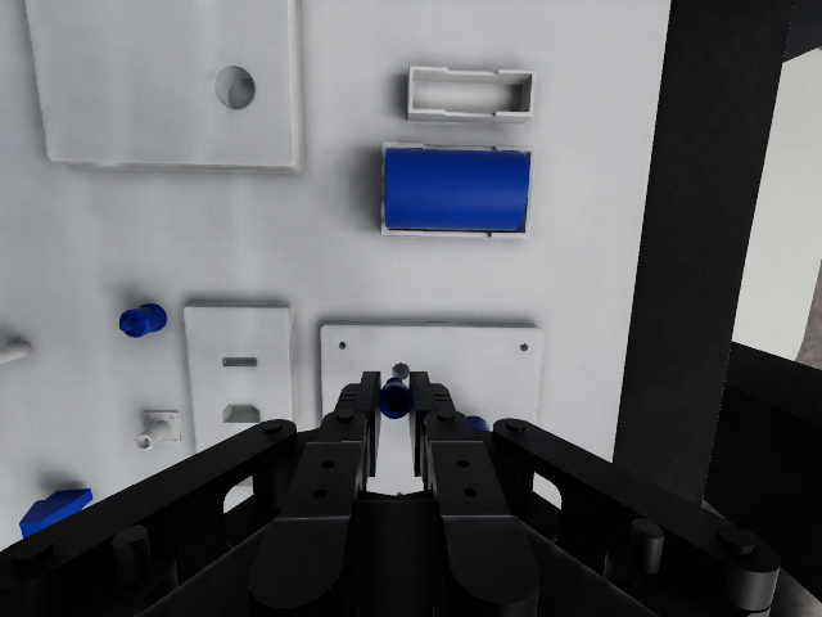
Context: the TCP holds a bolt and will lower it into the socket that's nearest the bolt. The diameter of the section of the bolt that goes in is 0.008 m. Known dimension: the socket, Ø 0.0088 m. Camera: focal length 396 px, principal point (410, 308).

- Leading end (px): (394, 386)
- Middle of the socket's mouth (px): (400, 371)
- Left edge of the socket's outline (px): (391, 371)
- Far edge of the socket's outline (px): (400, 380)
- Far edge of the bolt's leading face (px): (394, 395)
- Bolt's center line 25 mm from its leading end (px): (395, 400)
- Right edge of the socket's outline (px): (409, 371)
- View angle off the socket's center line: 20°
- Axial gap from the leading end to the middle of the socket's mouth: 22.9 mm
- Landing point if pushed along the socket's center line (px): (394, 368)
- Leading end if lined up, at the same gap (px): (400, 389)

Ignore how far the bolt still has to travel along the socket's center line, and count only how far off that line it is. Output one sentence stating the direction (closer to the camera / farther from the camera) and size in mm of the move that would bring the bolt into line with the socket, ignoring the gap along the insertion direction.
Move it 1.6 mm farther from the camera.

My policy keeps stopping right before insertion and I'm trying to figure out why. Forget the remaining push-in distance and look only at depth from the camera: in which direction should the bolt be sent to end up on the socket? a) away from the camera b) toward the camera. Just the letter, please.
a

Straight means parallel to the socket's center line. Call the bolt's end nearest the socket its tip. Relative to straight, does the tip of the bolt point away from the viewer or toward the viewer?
away

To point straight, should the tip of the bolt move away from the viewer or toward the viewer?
toward

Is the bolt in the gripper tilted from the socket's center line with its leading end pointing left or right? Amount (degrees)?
Left, 1°
